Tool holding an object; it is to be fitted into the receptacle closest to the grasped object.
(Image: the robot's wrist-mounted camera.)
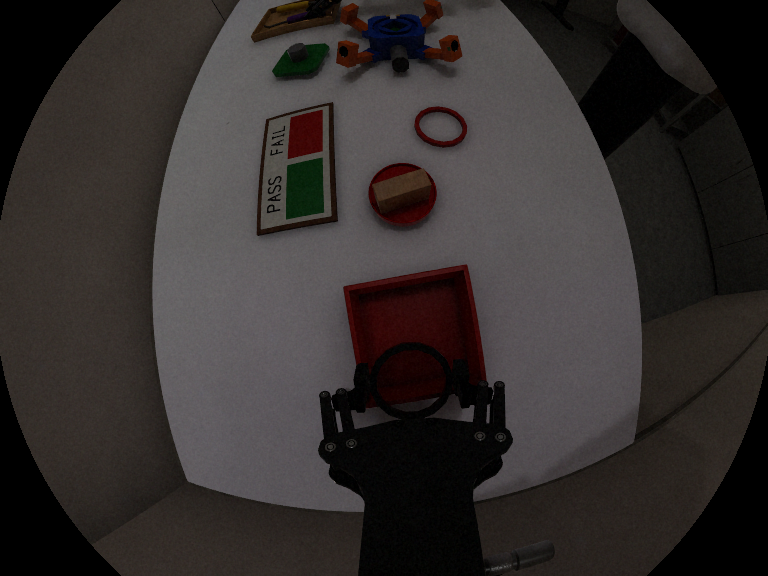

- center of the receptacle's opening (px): x=416, y=338
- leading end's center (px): x=411, y=381
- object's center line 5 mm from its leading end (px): x=411, y=383
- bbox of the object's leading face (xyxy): [370, 341, 451, 417]
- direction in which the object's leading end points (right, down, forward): [0.07, 0.02, 1.00]
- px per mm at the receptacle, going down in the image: 1.4
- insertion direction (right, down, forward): [0.07, 0.09, 0.99]
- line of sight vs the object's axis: 19 degrees
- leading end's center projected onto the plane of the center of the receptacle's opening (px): x=410, y=379
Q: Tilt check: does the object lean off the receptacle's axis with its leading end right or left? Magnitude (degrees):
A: Hard to tell from this view: somewhere between 12 degrees left and 16 degrees right. I'd look again from closer, or from another side.
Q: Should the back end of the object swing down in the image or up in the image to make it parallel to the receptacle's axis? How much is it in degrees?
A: Unclear from this view: probably between 27 degrees up and 2 degrees down. A closer look or another angle would help.
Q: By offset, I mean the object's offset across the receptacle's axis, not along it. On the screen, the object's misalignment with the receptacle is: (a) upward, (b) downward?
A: (b) downward
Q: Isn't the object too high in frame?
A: No
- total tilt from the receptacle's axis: 4 degrees
